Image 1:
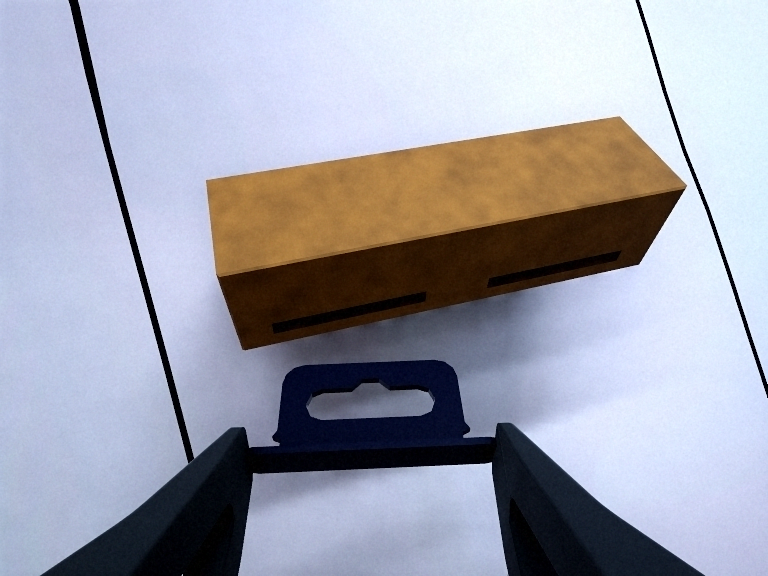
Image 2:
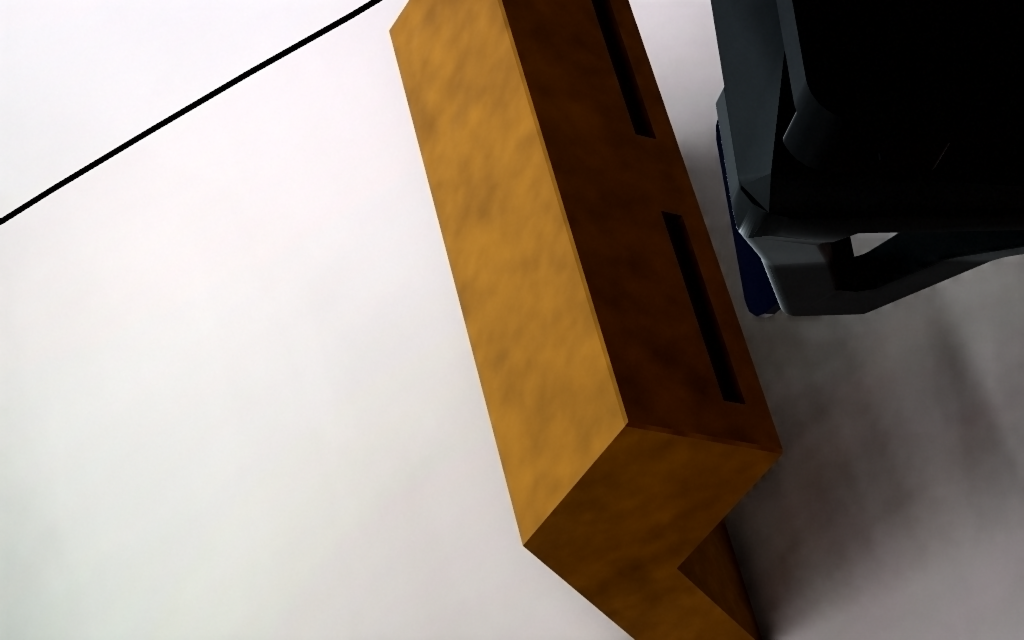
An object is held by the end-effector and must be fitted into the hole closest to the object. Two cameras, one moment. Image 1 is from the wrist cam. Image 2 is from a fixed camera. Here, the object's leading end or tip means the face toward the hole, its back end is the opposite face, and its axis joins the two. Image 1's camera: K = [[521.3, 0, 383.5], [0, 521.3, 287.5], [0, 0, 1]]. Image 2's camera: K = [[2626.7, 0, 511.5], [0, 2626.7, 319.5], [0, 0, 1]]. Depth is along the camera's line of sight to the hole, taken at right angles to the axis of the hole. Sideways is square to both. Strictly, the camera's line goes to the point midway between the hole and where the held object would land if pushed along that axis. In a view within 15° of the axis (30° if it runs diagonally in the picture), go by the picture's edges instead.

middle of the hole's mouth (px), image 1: (351, 312)
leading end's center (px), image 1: (369, 364)
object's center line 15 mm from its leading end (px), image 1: (371, 419)
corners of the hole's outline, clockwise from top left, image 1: (271, 324), (426, 291), (425, 301), (273, 333)
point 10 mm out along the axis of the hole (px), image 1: (360, 341)
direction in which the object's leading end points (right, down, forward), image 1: [-0.04, -0.72, 0.69]
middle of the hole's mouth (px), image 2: (702, 305)
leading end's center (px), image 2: (734, 219)
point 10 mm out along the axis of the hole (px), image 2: (732, 269)
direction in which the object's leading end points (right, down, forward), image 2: [-0.44, 0.44, 0.78]
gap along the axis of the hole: 21.8 mm
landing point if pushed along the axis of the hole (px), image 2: (667, 299)
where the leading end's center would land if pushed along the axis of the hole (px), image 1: (348, 295)

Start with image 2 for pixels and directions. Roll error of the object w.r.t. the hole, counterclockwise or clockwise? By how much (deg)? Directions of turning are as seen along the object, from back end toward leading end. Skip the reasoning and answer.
1° counterclockwise

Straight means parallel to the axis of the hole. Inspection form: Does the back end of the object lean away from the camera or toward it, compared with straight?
The back end leans 14° toward the camera.

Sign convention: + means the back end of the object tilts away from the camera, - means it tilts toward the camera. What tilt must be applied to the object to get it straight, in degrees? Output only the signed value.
+14

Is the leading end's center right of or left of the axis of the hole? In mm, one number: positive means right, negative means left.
-5.2

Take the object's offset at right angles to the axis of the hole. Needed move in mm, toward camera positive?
-5.5 mm

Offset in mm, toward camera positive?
5.5 mm

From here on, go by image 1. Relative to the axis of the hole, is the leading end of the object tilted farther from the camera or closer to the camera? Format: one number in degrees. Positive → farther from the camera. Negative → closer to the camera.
+7
